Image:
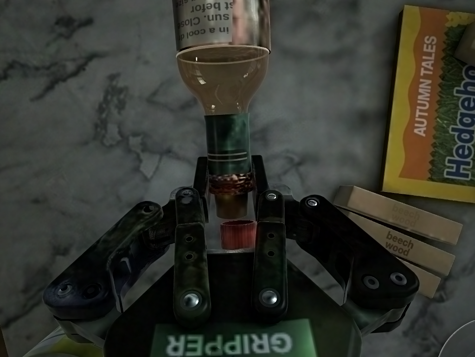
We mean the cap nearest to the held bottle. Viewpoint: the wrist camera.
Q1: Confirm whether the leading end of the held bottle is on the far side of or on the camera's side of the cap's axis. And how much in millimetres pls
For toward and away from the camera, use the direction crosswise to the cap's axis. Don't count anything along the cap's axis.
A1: Unclear from this view: probably between 27.0 mm to the camera's side and 9.0 mm to the camera's side. A closer look or another angle would help.

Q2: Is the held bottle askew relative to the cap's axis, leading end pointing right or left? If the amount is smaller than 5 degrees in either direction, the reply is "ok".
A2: ok

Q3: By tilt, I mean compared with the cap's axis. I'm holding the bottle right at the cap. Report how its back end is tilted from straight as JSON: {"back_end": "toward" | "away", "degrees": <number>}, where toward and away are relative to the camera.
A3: {"back_end": "toward", "degrees": 12.1}

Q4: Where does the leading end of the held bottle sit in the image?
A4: [232, 214]

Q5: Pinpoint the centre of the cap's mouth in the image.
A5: [238, 222]

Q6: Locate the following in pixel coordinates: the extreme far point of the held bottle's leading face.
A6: [232, 209]

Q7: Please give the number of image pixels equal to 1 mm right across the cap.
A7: 1.6

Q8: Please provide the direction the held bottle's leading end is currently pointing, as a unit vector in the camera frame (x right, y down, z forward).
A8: [0.05, 0.98, 0.21]

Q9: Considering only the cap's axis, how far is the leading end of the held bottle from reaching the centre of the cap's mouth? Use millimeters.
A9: 7.1 mm

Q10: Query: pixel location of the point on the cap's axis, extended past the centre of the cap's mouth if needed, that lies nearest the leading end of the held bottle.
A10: [237, 211]

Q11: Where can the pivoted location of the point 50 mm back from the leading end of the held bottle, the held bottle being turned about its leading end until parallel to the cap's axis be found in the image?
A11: [227, 131]

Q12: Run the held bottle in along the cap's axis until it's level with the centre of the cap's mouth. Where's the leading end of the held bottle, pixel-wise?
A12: [232, 225]

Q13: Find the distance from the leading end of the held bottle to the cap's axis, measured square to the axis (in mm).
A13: 12.4 mm
